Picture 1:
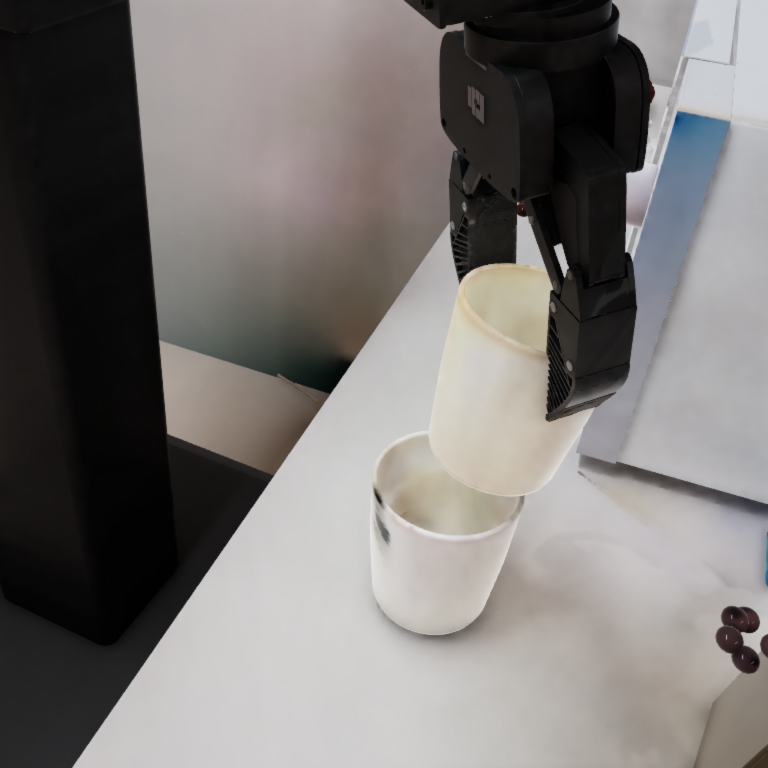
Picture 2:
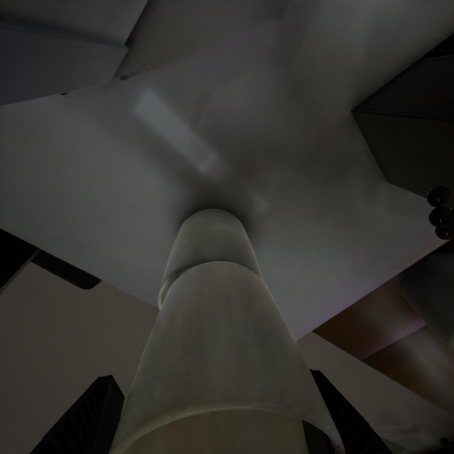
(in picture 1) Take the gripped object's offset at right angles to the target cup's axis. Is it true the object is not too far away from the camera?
No
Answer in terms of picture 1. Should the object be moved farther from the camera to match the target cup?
No
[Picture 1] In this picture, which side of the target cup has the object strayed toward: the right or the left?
It has strayed toward the right.
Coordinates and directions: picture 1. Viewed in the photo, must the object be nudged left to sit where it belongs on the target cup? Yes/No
Yes
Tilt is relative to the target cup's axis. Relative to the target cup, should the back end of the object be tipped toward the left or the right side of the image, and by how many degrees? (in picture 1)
Toward the left side, 7 degrees
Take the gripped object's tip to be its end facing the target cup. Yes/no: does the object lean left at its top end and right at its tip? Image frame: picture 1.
no
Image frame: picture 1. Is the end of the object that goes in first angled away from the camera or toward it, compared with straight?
toward
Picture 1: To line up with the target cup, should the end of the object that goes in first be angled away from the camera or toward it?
away
